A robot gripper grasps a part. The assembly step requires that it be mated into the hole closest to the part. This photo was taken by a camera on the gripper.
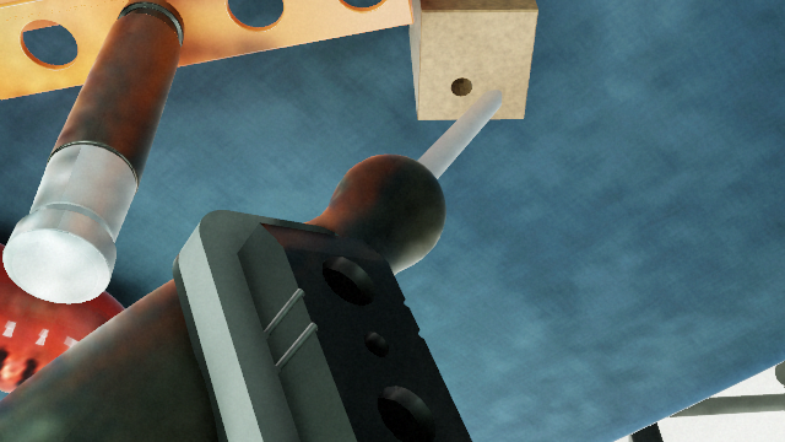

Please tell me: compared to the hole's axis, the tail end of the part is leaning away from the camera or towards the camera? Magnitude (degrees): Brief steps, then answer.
Leading end at (497, 94)
50 mm back along its center line: (445, 150)
If it were straight, that would be at (525, 210)
The difference has a component of 60.3 px towards the camera
At about 3.41 px/mm, that's 60.3 / 3.41 = 17.7 mm
Its tail end leans asin(17.7 / 50) = 21° that way, so its leading end points away from the camera
Answer: Towards, 21°

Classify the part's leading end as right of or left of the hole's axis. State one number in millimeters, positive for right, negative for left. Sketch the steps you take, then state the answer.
Leading end at (497, 94), hole at (461, 87)
Gap along the axis ≈ 13.3 mm
Pushed straight in, it lands at (491, 69)
Its miss has a component of 33.1 px right
Scale that way ≈ 3.47 px/mm
Offset = 33.1 / 3.47 = 9.5 mm
Answer: +9.5

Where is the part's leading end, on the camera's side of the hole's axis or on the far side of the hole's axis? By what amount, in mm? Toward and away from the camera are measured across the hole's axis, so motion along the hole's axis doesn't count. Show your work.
Leading end at (497, 94), hole at (461, 87)
Gap along the axis ≈ 13.3 mm
Pushed straight in, it lands at (491, 69)
Its miss has a component of 10.7 px towards the camera
Scale that way ≈ 2.95 px/mm
Offset = 10.7 / 2.95 = 3.6 mm
Answer: Camera's side, 3.6 mm

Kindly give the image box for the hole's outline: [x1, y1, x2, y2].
[450, 77, 472, 96]

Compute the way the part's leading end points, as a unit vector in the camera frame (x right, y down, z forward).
[0.34, -0.38, 0.86]
